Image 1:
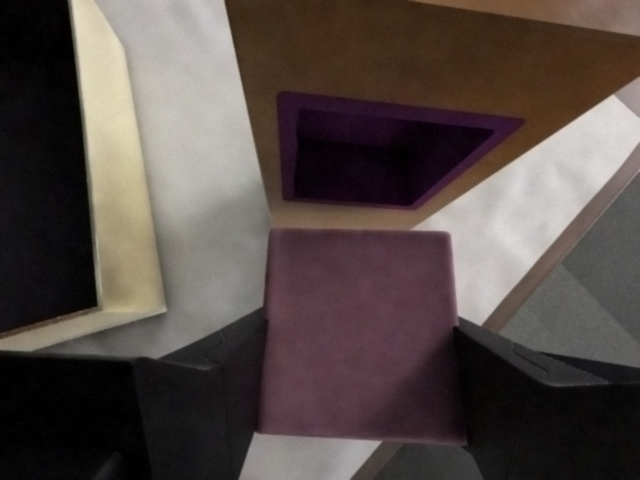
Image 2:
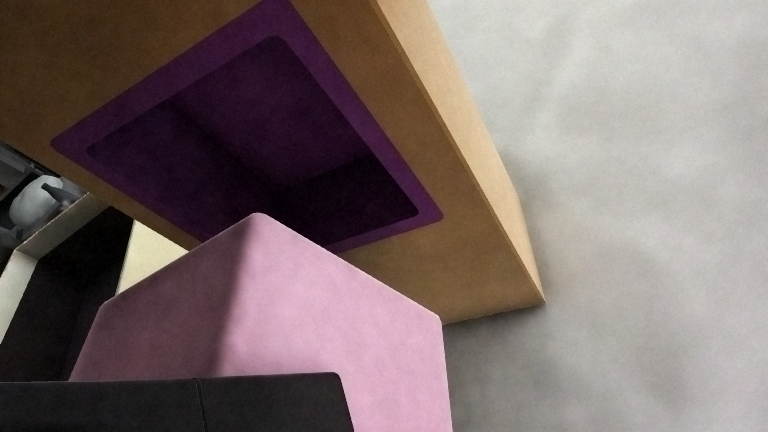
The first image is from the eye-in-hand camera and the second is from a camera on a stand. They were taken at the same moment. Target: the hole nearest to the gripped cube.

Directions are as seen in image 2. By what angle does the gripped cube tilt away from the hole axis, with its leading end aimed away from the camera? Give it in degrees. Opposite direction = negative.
-0.9
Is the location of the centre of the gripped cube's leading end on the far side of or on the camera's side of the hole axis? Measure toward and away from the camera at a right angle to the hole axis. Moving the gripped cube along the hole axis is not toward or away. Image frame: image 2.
far side
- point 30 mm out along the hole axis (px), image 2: (241, 283)
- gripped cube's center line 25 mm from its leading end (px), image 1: (351, 304)
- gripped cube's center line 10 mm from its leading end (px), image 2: (273, 346)
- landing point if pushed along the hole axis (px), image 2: (294, 222)
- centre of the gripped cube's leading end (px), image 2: (279, 308)
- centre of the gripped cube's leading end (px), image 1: (352, 246)
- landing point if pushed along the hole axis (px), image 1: (352, 188)
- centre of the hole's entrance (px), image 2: (266, 185)
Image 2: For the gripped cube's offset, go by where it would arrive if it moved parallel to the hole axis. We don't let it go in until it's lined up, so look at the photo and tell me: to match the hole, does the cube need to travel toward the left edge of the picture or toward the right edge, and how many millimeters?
Toward the left edge, 9.8 mm
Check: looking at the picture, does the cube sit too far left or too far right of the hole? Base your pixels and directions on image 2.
Too far right
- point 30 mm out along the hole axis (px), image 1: (371, 242)
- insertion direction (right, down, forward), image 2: [0.01, -0.79, 0.62]
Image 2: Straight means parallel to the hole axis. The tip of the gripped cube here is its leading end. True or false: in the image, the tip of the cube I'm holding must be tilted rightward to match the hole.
True
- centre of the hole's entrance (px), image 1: (370, 171)
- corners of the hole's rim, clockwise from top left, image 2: (81, 150), (277, 30), (421, 214), (260, 267)
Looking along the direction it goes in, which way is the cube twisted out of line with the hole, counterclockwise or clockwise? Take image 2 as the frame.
It's twisted 8.6° counterclockwise out of line.
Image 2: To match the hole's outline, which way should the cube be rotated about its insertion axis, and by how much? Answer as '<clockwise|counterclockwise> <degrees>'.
clockwise 8.6
